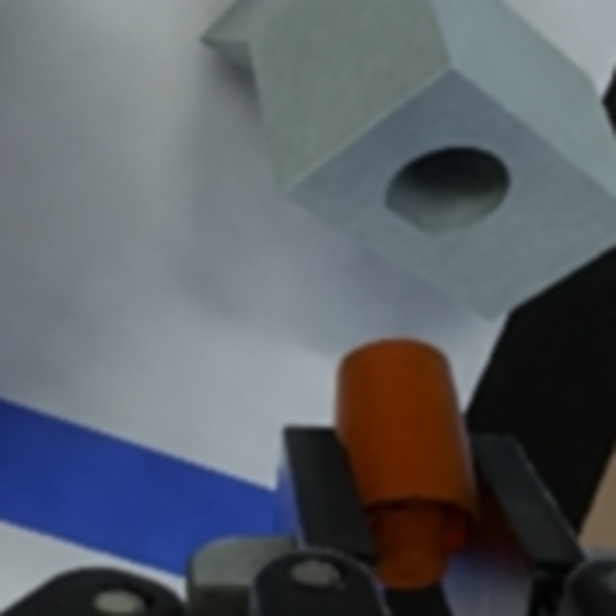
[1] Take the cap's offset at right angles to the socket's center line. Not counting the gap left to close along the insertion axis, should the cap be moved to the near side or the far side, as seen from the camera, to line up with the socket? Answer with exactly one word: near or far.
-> far
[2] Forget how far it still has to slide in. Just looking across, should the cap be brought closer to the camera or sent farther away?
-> farther away
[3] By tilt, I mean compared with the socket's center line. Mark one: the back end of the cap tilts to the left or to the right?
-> left
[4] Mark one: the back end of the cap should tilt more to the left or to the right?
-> right
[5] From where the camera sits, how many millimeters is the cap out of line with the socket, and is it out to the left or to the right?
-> 13 mm, to the left
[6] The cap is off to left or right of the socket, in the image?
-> Left
